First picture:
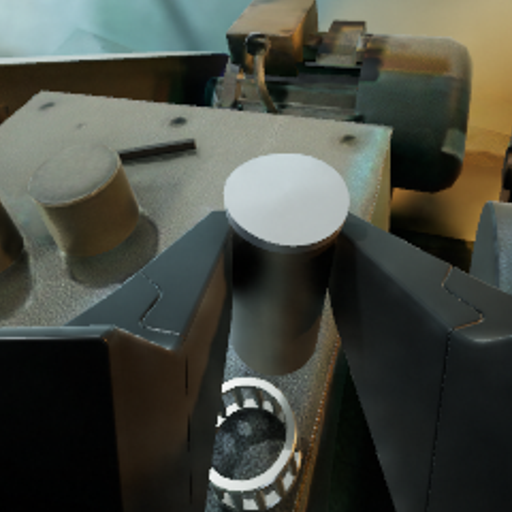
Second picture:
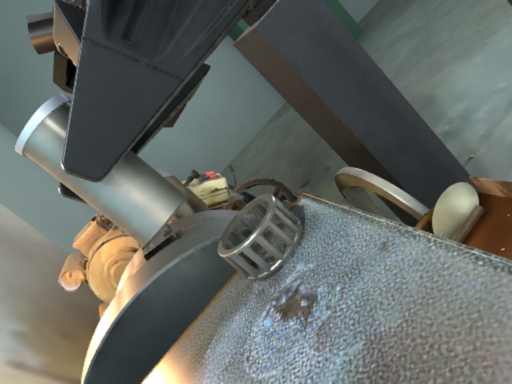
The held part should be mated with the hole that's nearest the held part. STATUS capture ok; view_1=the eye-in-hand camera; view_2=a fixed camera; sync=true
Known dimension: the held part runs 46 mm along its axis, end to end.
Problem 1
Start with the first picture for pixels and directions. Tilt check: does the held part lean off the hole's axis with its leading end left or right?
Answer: left

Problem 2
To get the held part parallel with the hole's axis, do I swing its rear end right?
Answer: no

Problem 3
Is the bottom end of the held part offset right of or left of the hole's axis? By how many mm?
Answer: right, 12.6 mm

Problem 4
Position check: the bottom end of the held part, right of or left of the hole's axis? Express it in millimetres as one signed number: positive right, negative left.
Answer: 12.6

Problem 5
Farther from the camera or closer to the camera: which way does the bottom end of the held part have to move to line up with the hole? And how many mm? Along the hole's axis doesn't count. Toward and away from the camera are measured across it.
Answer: closer, 9.5 mm

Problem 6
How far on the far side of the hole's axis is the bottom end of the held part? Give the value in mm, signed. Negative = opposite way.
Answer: 9.5

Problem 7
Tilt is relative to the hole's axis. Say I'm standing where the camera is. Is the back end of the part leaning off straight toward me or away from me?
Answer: Toward

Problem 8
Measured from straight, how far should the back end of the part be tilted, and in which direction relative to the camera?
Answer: 4°, away from the camera
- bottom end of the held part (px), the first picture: [273, 333]
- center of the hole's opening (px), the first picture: [242, 429]
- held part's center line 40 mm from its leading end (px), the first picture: [284, 215]
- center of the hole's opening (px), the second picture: [244, 223]
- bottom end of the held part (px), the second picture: [166, 221]
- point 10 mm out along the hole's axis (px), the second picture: [221, 202]
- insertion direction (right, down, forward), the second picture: [0.70, 0.65, 0.31]
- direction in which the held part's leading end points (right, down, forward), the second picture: [0.76, 0.64, 0.15]
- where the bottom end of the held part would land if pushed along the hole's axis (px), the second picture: [209, 257]
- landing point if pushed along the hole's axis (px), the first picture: [282, 372]
